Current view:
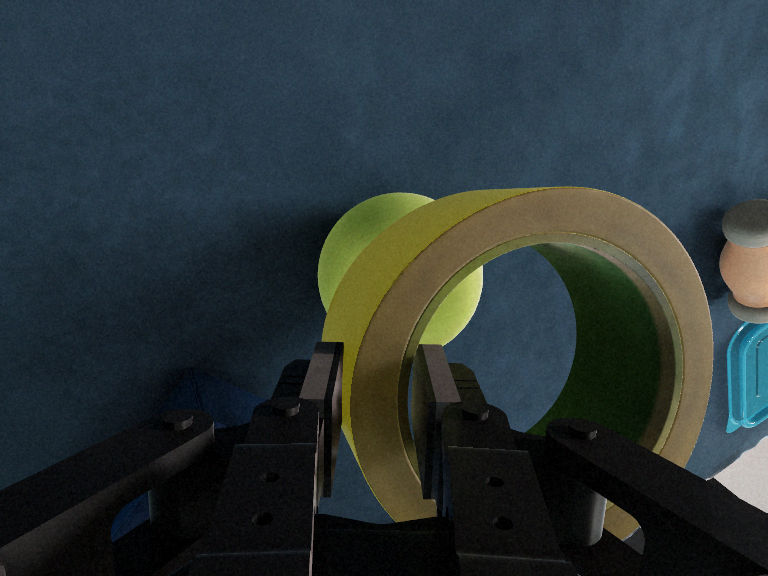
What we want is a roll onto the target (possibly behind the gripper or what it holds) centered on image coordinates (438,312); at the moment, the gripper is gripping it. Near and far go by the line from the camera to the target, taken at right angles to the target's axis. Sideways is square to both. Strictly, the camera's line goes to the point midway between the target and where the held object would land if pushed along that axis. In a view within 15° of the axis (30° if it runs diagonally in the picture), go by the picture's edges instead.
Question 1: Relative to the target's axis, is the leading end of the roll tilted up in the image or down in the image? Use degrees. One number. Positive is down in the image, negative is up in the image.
6
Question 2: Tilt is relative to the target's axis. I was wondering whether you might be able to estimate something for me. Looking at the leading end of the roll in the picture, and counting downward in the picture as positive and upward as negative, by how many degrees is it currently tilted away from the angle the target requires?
+6°
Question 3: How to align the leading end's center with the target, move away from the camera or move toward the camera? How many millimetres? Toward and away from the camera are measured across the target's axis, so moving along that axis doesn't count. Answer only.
Toward, 6.1 mm
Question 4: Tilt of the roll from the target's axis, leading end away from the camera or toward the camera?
Away
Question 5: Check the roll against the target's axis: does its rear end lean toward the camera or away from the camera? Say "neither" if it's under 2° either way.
Toward
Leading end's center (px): [475, 344]
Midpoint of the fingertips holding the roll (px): [378, 389]
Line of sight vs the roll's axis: 26°
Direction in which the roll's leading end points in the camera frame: [-0.24, -0.14, 0.96]
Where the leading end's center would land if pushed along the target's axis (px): [449, 319]
